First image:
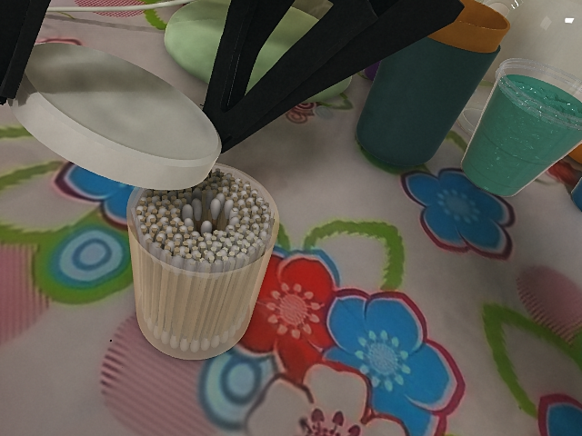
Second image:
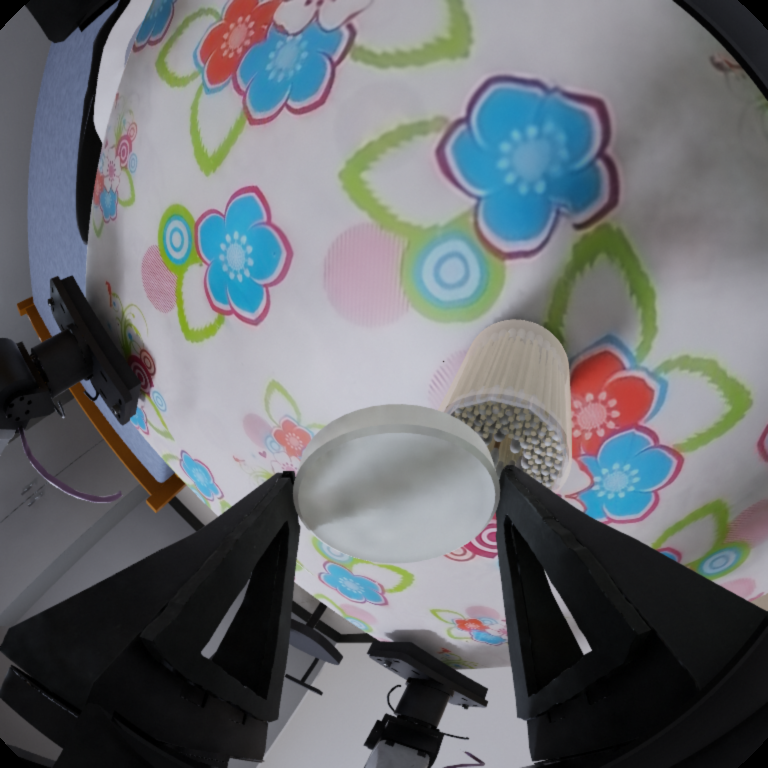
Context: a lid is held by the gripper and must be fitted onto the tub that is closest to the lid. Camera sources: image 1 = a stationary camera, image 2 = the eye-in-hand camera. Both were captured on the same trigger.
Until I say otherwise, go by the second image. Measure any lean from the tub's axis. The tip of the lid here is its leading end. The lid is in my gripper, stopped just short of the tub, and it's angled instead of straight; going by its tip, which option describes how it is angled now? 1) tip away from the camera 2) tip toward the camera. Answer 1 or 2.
1
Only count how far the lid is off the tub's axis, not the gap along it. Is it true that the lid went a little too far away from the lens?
No
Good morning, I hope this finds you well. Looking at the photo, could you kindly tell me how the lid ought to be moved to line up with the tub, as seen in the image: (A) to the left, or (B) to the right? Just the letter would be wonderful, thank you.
B
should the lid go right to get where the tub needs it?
yes
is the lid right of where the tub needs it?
no
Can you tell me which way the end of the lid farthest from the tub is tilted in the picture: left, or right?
Right
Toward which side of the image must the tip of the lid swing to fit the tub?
Right
